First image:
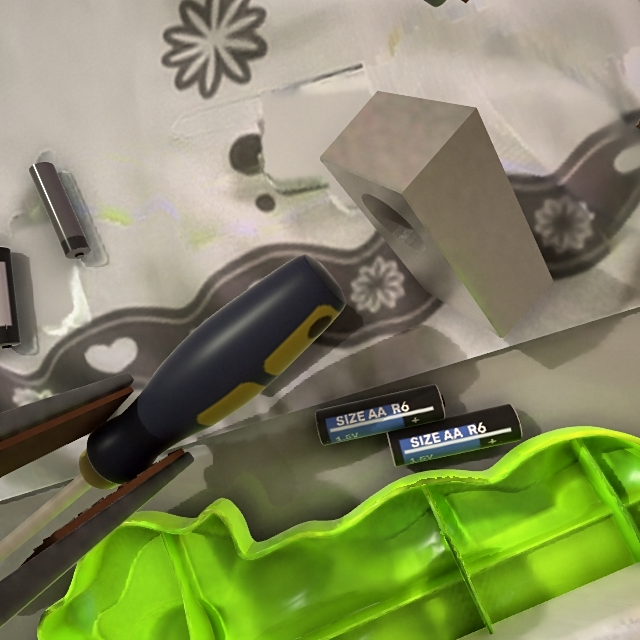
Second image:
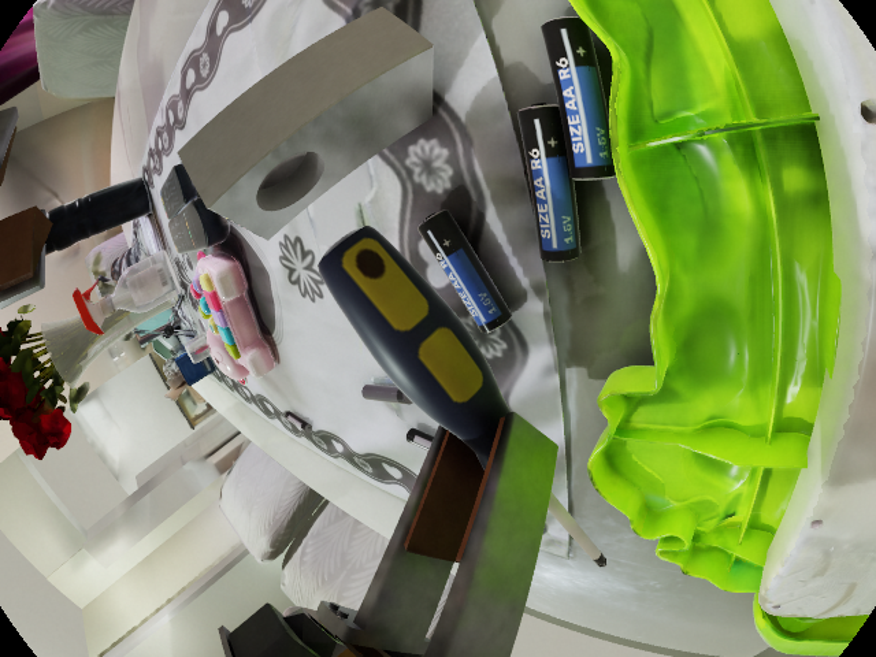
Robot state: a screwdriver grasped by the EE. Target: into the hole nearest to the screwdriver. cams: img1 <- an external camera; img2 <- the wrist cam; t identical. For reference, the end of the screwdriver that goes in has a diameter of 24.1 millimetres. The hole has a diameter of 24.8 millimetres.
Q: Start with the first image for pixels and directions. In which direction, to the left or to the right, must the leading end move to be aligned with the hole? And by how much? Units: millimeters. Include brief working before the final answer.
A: Leading end at (329, 275), hole at (393, 222)
Gap along the axis ≈ 23.9 mm
Pushed straight in, it lands at (380, 217)
Its miss has a component of 13.2 px to the left
Scale that way ≈ 3.3 px/mm
Offset = 13.2 / 3.3 = 4.0 mm
Final answer: right, 4.0 mm
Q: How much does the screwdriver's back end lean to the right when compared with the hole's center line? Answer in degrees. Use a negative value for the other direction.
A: -9
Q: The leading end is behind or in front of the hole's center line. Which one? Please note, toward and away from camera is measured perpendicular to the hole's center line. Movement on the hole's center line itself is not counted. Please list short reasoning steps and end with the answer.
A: The first image: leading end at (329, 275), hole at (393, 222)
The second image: leading end at (340, 241), hole at (291, 182)
Let g be the gap along the axis, d the offset away from the first image's camera, and s the offset to the right in the first image
s ≈ -4.0 mm
In the first image it looks 24.5 mm out along the axis: 0.97 g + 0.22 d = 24.5
In the second image it looks 1.0 mm across the axis (right is positive): 0.69 d + 0.72 s = 1.0
Solving: g = 24.0 mm, d = 5.6 mm
Final answer: behind
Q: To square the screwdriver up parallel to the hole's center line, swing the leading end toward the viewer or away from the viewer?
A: away
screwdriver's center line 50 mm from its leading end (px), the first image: (213, 372)
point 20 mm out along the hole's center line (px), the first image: (348, 273)
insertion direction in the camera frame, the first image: [0.66, -0.75, -0.03]
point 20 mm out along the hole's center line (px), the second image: (325, 227)
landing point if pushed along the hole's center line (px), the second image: (300, 189)
